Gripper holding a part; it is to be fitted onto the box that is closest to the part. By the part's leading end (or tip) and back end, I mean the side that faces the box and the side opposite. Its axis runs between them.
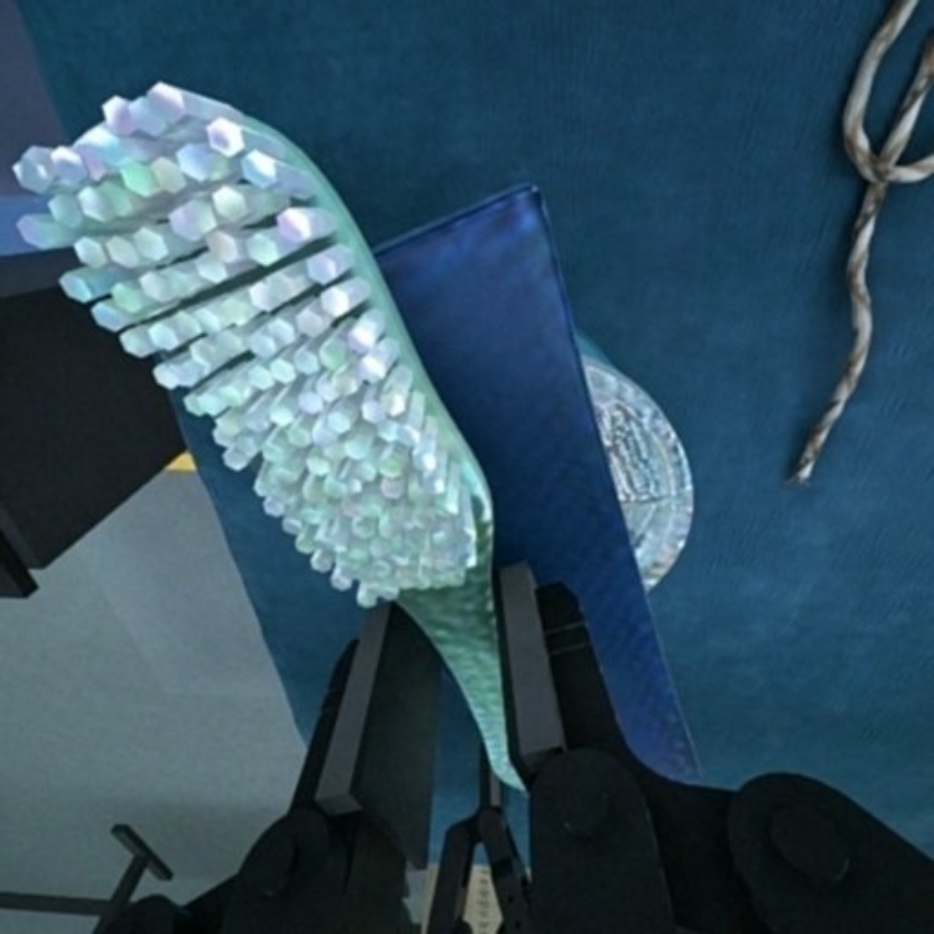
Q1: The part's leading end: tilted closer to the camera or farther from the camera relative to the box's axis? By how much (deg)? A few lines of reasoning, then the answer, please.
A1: If it were straight, the part would be seen about 47° from end-on
It's seen about 47° from end-on
Its back end leans 47 - 47 = 0°
Final answer: 0°
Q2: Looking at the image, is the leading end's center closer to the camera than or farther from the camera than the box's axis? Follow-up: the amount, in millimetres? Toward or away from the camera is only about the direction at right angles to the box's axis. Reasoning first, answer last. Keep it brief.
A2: Leading end at (451, 587), box at (528, 623)
Gap along the axis ≈ 4.1 mm
Pushed straight on, it lands at (453, 572)
Its miss has a component of 48.1 px closer to the camera
Scale that way ≈ 3.32 px/mm
Offset = 48.1 / 3.32 = 14.5 mm
Final answer: 14.5 mm closer
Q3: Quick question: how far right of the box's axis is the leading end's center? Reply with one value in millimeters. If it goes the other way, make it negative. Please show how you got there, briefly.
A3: Leading end at (451, 587), box at (528, 623)
Gap along the axis ≈ 4.1 mm
Pushed straight on, it lands at (453, 572)
Its miss has a component of 76.2 px left
Scale that way ≈ 4.73 px/mm
Offset = 76.2 / 4.73 = 16.1 mm
Final answer: -16.1
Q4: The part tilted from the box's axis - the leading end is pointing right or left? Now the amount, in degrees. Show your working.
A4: Leading end at (451, 587)
10 mm back along its center line: (448, 630)
If it were straight, that would be at (446, 629)
The difference has a component of 1.8 px right
At about 5.6 px/mm, that's 1.8 / 5.6 = 0.3 mm
Its back end leans asin(0.3 / 10) = 2° that way, so its leading end points left
Final answer: 2° left
